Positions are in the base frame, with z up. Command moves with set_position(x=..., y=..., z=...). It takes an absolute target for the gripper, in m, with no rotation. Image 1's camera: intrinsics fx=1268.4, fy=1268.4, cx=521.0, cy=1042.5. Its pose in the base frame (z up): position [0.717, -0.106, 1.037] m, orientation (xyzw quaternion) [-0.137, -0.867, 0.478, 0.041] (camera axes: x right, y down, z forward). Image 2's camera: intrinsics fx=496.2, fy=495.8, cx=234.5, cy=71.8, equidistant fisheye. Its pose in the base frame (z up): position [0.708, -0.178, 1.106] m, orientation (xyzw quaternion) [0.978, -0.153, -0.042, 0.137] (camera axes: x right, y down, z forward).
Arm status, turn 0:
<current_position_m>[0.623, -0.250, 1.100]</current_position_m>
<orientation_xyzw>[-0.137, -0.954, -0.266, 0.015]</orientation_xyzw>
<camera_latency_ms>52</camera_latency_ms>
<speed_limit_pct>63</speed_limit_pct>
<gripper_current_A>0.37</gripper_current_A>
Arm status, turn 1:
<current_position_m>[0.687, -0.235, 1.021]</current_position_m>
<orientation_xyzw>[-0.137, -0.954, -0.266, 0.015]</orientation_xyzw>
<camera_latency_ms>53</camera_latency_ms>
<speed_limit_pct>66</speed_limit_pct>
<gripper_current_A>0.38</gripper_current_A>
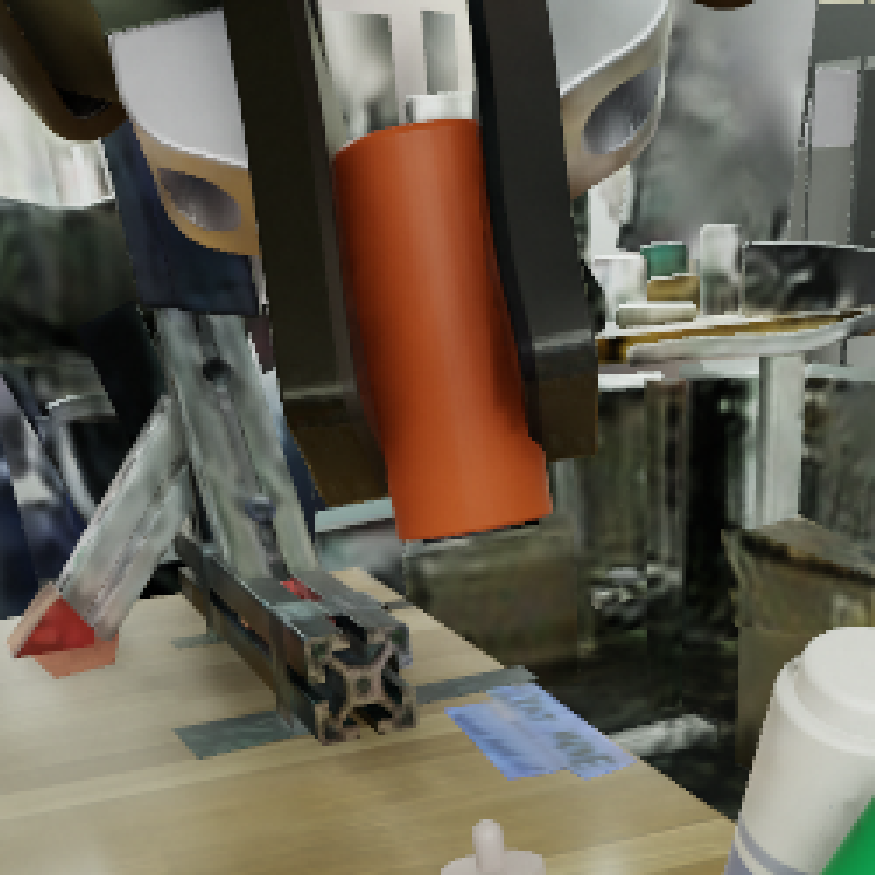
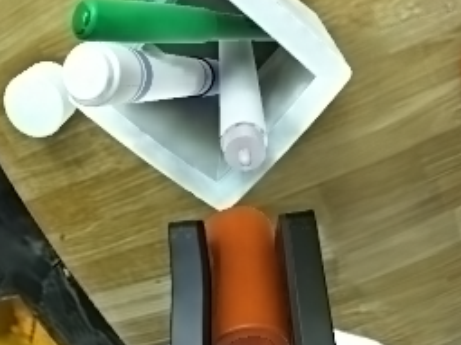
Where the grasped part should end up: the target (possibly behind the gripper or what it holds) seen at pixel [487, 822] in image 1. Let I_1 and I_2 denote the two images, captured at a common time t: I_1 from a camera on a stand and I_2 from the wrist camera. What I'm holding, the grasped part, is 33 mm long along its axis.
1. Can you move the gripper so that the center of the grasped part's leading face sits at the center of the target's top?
set_position(x=0.689, y=-0.233, z=0.990)

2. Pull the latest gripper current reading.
0.38 A

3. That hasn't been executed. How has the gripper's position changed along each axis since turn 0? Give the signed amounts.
[0.064, 0.015, -0.079]

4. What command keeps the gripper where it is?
set_position(x=0.687, y=-0.235, z=1.021)
